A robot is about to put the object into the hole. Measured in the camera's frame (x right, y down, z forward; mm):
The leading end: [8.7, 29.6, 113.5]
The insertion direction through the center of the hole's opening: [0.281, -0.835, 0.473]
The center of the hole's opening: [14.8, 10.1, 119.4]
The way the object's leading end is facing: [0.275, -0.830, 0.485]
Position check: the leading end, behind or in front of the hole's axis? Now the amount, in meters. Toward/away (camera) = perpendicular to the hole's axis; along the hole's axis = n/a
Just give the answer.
0.0044 m behind
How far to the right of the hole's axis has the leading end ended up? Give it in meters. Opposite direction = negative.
-0.0003
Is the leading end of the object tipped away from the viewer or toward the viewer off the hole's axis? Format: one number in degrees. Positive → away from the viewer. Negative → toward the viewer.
1
